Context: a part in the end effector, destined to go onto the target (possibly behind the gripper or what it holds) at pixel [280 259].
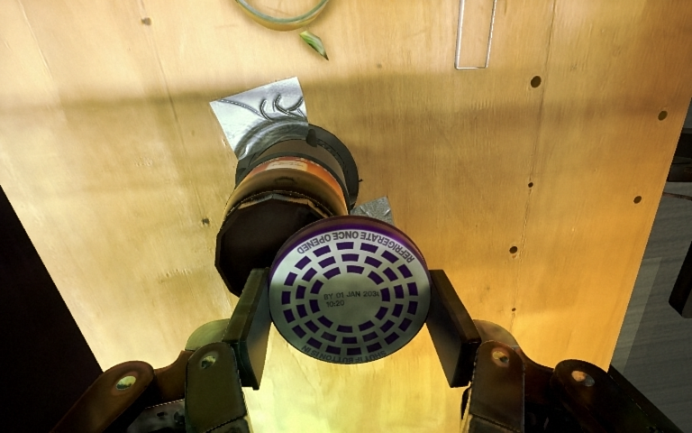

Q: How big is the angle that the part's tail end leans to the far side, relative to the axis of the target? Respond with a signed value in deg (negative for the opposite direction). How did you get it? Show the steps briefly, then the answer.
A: If it were straight, the part would be seen about 35° from end-on
It's seen about 35° from end-on
Its tail end leans 35 - 35 = 0°
Answer: 0

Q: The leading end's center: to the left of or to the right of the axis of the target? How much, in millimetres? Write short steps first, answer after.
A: Leading end at (349, 288), target at (280, 259)
Gap along the axis ≈ 20.2 mm
Pushed straight on, it lands at (344, 264)
Its miss has a component of 64.0 px right
Scale that way ≈ 2.14 px/mm
Offset = 64.0 / 2.14 = 29.9 mm
Answer: 29.9 mm right

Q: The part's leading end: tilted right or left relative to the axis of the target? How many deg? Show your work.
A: Leading end at (349, 288)
10 mm back along its center line: (350, 304)
If it were straight, that would be at (351, 304)
The difference has a component of 1.9 px left
At about 2.58 px/mm, that's 1.9 / 2.58 = 0.7 mm
Its tail end leans asin(0.7 / 10) = 4° that way, so its leading end points right
Answer: 4° right

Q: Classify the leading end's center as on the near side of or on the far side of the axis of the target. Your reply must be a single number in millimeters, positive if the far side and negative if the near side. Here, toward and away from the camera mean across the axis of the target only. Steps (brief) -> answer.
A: Leading end at (349, 288), target at (280, 259)
Gap along the axis ≈ 20.2 mm
Pushed straight on, it lands at (344, 264)
Its miss has a component of 4.6 px to the far side
Scale that way ≈ 1.87 px/mm
Offset = 4.6 / 1.87 = 2.5 mm
Answer: 2.5
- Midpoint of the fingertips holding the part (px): (348, 275)
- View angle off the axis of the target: 30°
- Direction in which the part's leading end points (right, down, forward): [-0.02, -0.37, 0.93]
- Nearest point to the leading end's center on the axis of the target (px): (275, 284)
